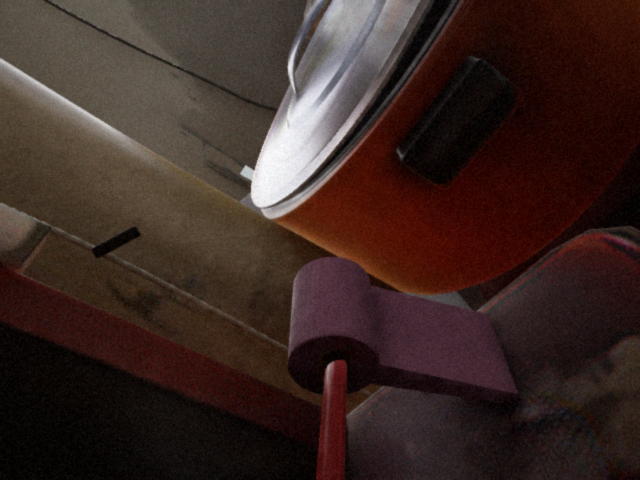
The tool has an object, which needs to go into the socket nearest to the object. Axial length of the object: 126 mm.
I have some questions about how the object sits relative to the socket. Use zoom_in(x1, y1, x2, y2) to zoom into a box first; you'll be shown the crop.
zoom_in(200, 230, 450, 480)
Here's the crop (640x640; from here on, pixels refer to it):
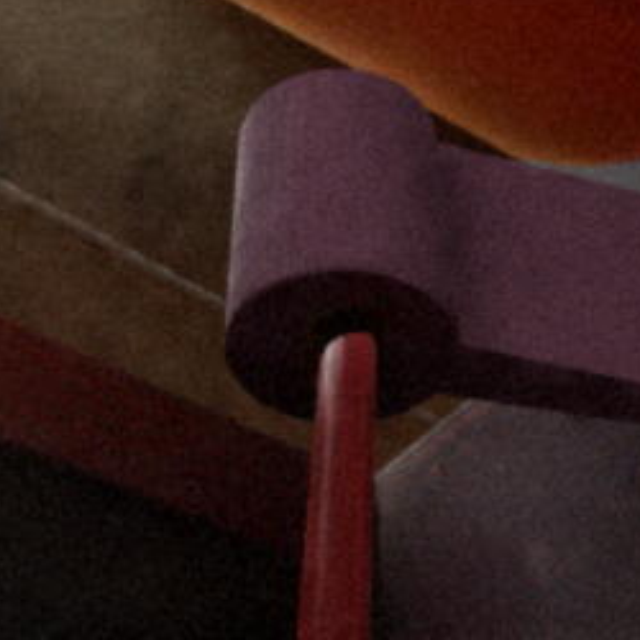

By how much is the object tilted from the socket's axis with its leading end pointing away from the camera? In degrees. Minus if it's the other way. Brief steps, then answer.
If it were straight, the object would be seen about 50° from end-on
It's seen about 58° from end-on
Its back end leans 58 - 50 = 8° away from the camera, so its leading end points towards the camera
Final answer: -8

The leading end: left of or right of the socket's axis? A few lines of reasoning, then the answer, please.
Leading end at x=347, y=354, socket at x=342, y=351
Gap along the axis ≈ 9.5 mm
Pushed straight in, it lands at x=345, y=300
Its miss has a component of 4.8 px right
Scale that way ≈ 7.14 px/mm
Offset = 4.8 / 7.14 = 0.7 mm
Final answer: Right

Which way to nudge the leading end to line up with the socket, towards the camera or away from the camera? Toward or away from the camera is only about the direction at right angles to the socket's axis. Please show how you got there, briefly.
Leading end at x=347, y=354, socket at x=342, y=351
Gap along the axis ≈ 9.5 mm
Pushed straight in, it lands at x=345, y=300
Its miss has a component of 51.4 px towards the camera
Scale that way ≈ 4.79 px/mm
Offset = 51.4 / 4.79 = 10.7 mm
Final answer: Away

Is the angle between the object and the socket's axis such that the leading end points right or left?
Right

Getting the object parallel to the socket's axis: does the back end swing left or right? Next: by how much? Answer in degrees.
Right, 4°

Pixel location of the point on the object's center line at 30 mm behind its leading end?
x=336, y=584

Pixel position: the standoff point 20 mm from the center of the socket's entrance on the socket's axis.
x=344, y=474

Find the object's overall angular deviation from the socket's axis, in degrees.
8°
